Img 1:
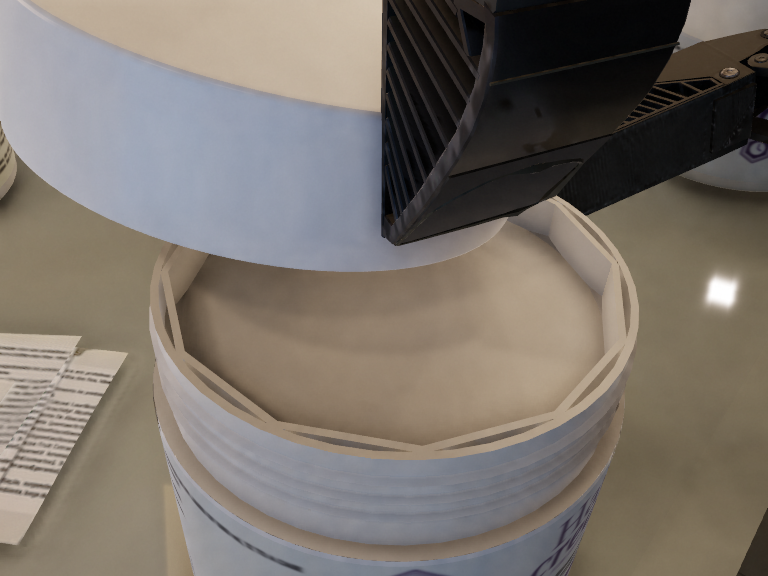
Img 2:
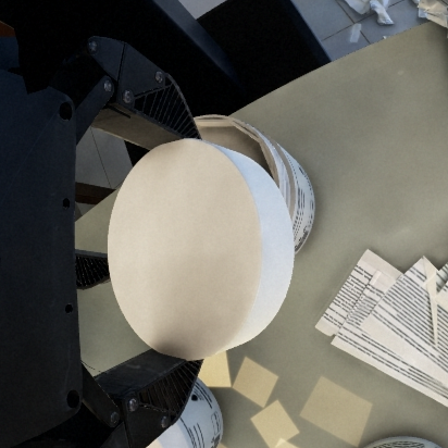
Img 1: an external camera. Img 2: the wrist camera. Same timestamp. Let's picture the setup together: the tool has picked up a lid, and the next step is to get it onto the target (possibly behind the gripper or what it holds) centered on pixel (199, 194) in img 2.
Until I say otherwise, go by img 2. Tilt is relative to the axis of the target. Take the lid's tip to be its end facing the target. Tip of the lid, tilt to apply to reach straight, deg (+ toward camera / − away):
-12.7°

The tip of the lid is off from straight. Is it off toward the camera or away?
toward

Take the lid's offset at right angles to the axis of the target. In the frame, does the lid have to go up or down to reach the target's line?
It has to go up in the frame.

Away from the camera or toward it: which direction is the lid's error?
Toward the camera.

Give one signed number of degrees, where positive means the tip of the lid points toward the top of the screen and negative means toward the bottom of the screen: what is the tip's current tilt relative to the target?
1.8

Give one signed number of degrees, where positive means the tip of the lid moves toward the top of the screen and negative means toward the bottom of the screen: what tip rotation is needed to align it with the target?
-1.8

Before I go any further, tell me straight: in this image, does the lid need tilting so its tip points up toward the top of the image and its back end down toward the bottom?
No
